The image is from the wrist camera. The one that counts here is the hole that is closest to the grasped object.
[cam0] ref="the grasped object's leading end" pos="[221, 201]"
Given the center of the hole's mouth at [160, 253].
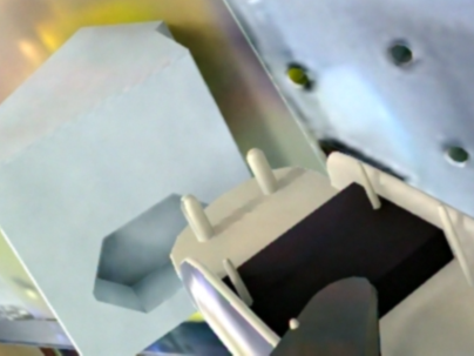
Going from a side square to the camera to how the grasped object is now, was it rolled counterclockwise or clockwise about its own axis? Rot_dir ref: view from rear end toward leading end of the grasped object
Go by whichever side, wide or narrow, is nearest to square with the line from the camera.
clockwise
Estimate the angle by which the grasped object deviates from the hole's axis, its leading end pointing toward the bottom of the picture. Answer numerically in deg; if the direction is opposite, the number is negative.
1
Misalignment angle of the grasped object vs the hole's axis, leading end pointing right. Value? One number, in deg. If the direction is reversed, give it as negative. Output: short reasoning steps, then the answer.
Leading end at [221, 201]
50 mm back along its center line: [386, 329]
If it were straight, that would be at [369, 341]
The difference has a component of 17.4 px right
At about 7.16 px/mm, that's 17.4 / 7.16 = 2.4 mm
Its rear end leans asin(2.4 / 50) = 3° that way, so its leading end points left
Answer: -3
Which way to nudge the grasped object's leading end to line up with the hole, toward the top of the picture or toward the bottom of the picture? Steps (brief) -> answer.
Leading end at [221, 201], hole at [160, 253]
Gap along the axis ≈ 17.3 mm
Pushed straight in, it lands at [188, 170]
Its miss has a component of 78.4 px toward the top of the picture
Scale that way ≈ 4.92 px/mm
Offset = 78.4 / 4.92 = 15.9 mm
Answer: down
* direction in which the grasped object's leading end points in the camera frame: [-0.44, -0.13, 0.89]
